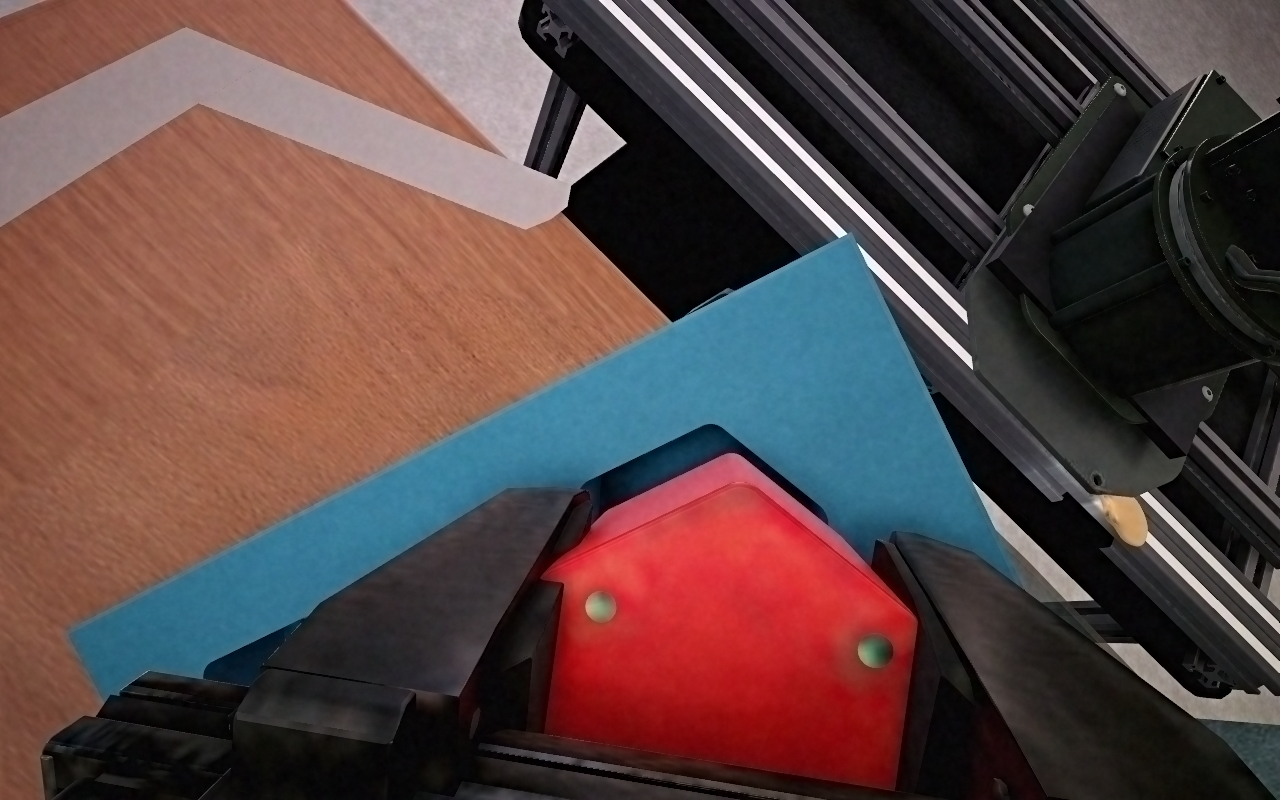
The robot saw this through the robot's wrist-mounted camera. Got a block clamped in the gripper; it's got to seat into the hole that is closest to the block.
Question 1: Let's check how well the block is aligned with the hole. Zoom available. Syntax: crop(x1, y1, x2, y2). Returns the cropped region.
crop(380, 150, 1030, 800)
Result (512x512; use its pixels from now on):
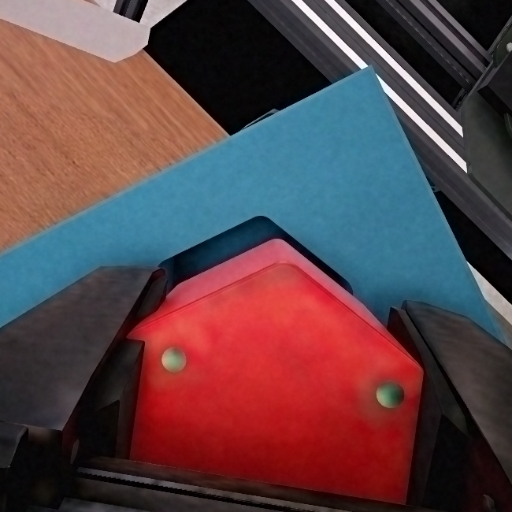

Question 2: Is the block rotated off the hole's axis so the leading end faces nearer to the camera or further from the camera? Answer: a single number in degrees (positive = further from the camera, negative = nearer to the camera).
5.5

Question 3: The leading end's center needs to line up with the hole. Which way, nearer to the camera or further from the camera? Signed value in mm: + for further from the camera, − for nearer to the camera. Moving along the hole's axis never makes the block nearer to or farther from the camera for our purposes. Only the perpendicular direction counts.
-2.3

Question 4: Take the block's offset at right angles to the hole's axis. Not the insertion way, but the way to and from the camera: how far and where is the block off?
2.3 mm too far from the camera

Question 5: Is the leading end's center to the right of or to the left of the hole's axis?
right

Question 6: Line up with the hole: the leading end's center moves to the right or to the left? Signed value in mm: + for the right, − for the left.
-3.3
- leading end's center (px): (266, 351)
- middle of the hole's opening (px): (251, 328)
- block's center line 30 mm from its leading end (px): (267, 411)
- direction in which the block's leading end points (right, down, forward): [0.11, 0.00, 0.99]
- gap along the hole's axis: 6.1 mm
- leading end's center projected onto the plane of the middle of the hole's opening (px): (266, 340)
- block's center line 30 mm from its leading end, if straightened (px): (267, 431)
